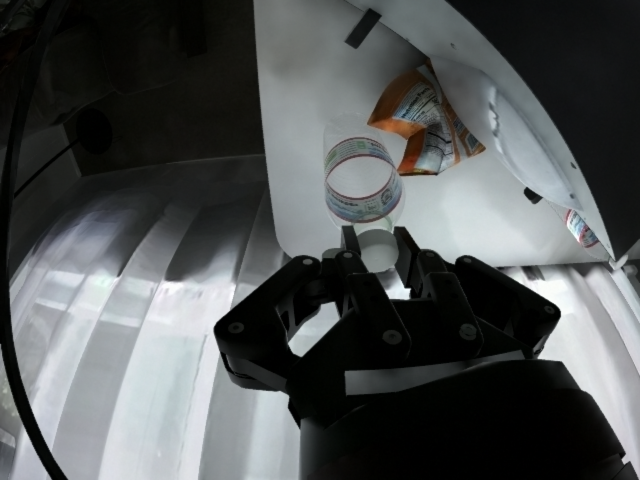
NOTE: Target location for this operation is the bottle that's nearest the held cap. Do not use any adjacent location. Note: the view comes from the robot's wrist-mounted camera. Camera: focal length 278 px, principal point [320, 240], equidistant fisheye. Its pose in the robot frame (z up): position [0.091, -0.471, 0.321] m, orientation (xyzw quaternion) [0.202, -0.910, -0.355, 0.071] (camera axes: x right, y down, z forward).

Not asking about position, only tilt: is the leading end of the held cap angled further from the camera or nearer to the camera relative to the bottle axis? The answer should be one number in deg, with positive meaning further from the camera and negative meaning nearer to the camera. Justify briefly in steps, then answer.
If it were straight, the held cap would be seen about 44° from end-on
It's seen about 49° from end-on
Its rear end leans 49 - 44 = 5° further from the camera, so its leading end points nearer to the camera
Answer: -5
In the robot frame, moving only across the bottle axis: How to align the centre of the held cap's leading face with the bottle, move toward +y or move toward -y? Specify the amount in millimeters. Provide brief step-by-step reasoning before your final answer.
Move to the right ≈ 0.3 mm, along [-0.77, -0.64, 0.00]
Move further from the camera ≈ 2.5 mm, along [-0.64, 0.77, 0.00]
y: 0.3 × -0.64 + 2.5 × 0.77 = 1.7 mm
Answer: +y, 1.7 mm
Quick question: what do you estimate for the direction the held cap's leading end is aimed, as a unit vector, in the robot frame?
[0.05, -0.06, -1.00]
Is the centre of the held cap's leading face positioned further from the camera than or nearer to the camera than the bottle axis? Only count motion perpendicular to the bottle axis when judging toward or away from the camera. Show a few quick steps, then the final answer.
Leading end at [374, 245], bottle at [371, 229]
Gap along the axis ≈ 17.9 mm
Pushed straight on, it lands at [370, 226]
Its miss has a component of 2.9 px nearer to the camera
Scale that way ≈ 1.16 px/mm
Offset = 2.9 / 1.16 = 2.5 mm
Answer: Nearer
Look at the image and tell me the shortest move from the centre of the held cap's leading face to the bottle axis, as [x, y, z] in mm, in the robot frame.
[-1.8, 1.7, 0.0]
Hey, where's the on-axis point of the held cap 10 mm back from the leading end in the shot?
[376, 258]
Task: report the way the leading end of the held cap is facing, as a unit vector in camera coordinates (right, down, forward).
[0.00, -0.73, 0.68]
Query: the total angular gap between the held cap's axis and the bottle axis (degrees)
5°
